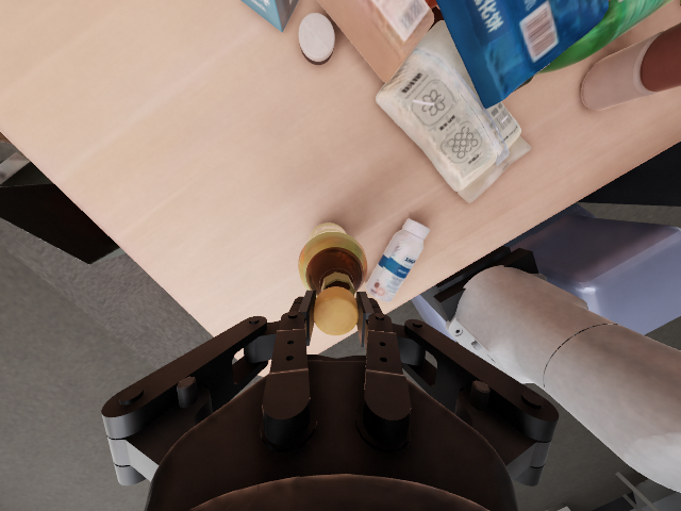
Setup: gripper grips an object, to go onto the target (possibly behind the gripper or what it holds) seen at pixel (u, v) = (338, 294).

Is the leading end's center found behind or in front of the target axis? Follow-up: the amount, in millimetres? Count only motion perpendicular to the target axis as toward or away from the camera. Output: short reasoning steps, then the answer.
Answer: Leading end at [335, 304], target at [338, 294]
Gap along the axis ≈ 2.3 mm
Pushed straight on, it lands at [335, 303]
Its miss has a component of 8.5 px away from the viewer
Scale that way ≈ 1.2 px/mm
Offset = 8.5 / 1.2 = 7.1 mm
So: behind, 7.1 mm
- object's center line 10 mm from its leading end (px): [335, 312]
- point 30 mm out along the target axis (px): [342, 317]
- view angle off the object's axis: 31 degrees
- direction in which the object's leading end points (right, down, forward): [-0.02, -0.30, 0.95]
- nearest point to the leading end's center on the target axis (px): [338, 295]
